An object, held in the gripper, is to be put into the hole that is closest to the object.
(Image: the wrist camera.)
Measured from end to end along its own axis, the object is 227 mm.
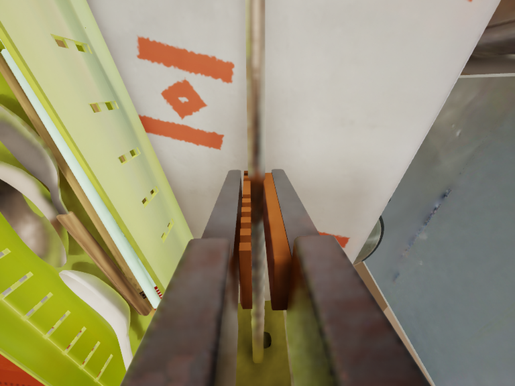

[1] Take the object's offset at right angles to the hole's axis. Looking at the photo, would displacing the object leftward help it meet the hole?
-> No
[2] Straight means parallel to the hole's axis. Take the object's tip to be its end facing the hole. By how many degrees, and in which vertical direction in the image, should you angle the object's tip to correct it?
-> 23° up
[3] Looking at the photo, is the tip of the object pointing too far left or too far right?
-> It's pointing too far left.
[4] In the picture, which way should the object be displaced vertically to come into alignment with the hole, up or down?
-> Up
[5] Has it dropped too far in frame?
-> Yes
